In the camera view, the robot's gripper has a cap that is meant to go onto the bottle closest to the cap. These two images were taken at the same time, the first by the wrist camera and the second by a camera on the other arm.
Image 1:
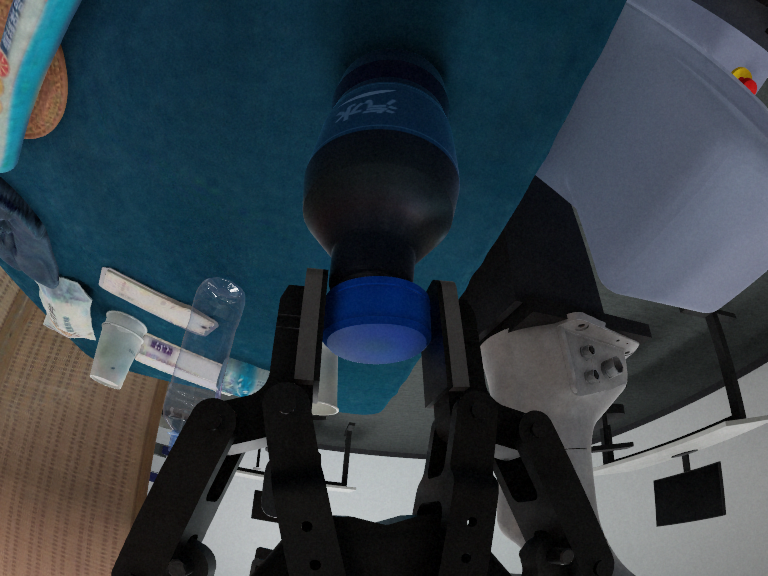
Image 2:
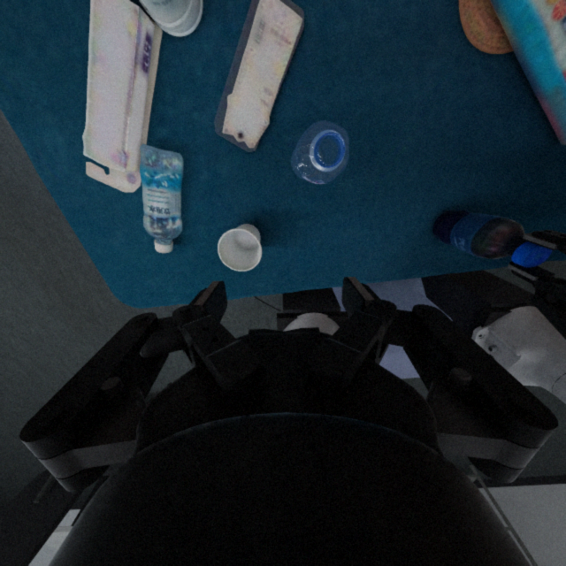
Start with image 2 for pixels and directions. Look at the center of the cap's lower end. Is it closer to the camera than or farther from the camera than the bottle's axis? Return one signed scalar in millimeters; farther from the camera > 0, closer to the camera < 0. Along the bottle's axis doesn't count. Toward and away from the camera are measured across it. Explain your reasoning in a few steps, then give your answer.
Image 2: leading end at x=526, y=251, bottle at x=525, y=248
Image 1: leading end at x=377, y=304, bottle at x=369, y=292
Let g be the gap along the axis, d the offset away from image 2's camera, and s the offset downward in image 2
s ≈ 3.1 mm
In image 2 it looks 2.5 mm out along the axis: 0.79 g + 0.61 d = 2.5
In image 1 it looks 3.6 mm out along the axis: 0.84 g - 0.48 d + 0.26 s = 3.6
Solving: g = 3.3 mm, d = -0.1 mm
=> -0.1
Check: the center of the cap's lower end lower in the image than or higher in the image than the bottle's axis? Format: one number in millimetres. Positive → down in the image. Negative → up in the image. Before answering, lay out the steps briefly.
Leading end at x=526, y=251, bottle at x=525, y=248
Gap along the axis ≈ 3.3 mm
Pushed straight on, it lands at x=523, y=250
Its miss has a component of 2.9 px down in the image
Scale that way ≈ 0.93 px/mm
Offset = 2.9 / 0.93 = 3.1 mm
=> 3.1
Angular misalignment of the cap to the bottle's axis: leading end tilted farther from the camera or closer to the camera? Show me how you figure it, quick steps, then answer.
Leading end at x=526, y=251
10 mm back along its center line: x=534, y=255
If it were straight, that would be at x=534, y=254
The difference has a component of 0.3 px farther from the camera
At about 0.66 px/mm, that's 0.3 / 0.66 = 0.5 mm
Its rear end leans asin(0.5 / 10) = 3° that way, so its leading end points closer to the camera
=> Closer
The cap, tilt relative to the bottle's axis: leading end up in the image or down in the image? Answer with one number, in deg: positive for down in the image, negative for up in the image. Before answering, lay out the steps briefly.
Leading end at x=526, y=251
10 mm back along its center line: x=534, y=255
If it were straight, that would be at x=534, y=254
The difference has a component of 0.7 px down in the image
At about 0.98 px/mm, that's 0.7 / 0.98 = 0.7 mm
Its rear end leans asin(0.7 / 10) = 4° that way, so its leading end points up in the image
=> -4
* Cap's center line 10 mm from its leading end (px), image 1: x=377, y=331
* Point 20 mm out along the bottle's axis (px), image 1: x=364, y=348
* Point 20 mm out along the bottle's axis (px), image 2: x=542, y=254
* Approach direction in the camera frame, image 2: [-0.01, -0.47, 0.88]
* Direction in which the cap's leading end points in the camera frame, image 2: [-0.03, -0.54, 0.84]
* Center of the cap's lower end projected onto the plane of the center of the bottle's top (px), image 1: x=377, y=296
